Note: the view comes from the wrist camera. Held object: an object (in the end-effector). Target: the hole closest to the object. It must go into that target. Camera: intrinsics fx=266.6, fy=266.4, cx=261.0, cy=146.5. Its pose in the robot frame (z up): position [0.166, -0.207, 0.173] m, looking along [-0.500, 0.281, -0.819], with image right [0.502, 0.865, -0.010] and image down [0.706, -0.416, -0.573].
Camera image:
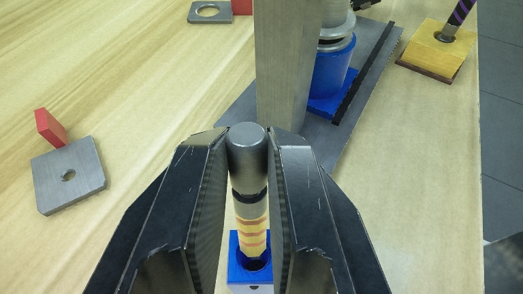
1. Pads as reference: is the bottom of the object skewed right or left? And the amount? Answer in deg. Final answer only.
Right, 1°
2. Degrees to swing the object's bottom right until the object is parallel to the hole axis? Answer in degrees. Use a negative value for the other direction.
0
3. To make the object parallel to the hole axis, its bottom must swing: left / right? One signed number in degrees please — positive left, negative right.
0
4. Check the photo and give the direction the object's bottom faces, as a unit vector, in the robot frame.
[0.15, -0.09, -0.98]
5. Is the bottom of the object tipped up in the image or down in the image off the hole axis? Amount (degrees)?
Down, 10°
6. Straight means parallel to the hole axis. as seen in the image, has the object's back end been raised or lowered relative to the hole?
it's been raised.
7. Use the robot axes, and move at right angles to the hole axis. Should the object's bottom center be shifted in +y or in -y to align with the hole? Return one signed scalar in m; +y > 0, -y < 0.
-0.0014
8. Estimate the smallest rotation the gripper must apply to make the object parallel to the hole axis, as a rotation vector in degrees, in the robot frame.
[5, 9, 0]
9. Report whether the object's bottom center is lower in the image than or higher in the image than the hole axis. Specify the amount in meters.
Higher, 0.0031 m
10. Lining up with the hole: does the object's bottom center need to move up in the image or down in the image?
Down
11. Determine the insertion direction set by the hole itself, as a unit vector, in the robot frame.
[0.00, 0.00, -1.00]
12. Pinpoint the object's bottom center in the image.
(253, 244)
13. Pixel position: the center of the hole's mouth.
(253, 253)
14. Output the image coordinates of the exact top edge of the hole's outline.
(253, 236)
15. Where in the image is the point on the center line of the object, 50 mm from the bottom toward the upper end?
(248, 171)
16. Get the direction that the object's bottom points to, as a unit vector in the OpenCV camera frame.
[0.01, 0.71, 0.70]
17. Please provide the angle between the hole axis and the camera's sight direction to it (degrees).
13°
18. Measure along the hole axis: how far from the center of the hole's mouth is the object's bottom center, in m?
Unclear when looking along the axis: roughly 0.0010 to 0.0150 m. A side view would settle it.
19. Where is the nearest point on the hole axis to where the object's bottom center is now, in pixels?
(253, 251)
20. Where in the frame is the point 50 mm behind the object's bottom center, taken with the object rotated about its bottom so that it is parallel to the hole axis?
(246, 197)
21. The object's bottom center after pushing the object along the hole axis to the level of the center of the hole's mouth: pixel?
(253, 246)
